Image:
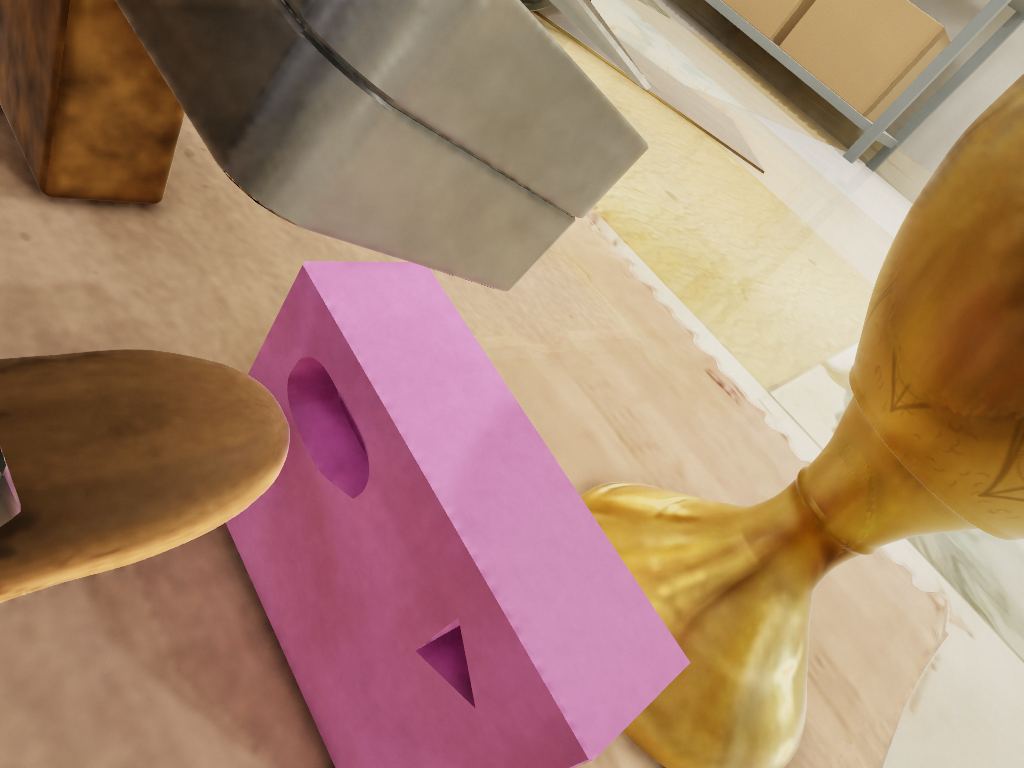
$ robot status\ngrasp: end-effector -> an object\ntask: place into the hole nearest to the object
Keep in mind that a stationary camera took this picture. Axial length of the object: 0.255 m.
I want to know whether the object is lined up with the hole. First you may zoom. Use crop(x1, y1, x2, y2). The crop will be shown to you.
crop(0, 80, 520, 600)
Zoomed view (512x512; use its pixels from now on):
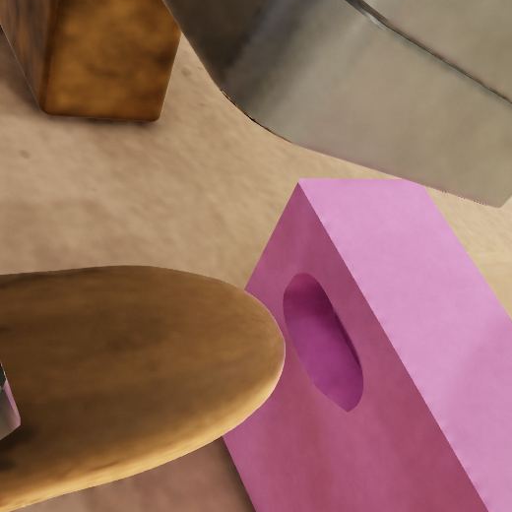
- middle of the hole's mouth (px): (320, 343)
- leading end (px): (277, 335)
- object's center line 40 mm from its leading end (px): (43, 382)
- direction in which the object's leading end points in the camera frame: [0.66, -0.14, 0.74]
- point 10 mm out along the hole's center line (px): (277, 352)
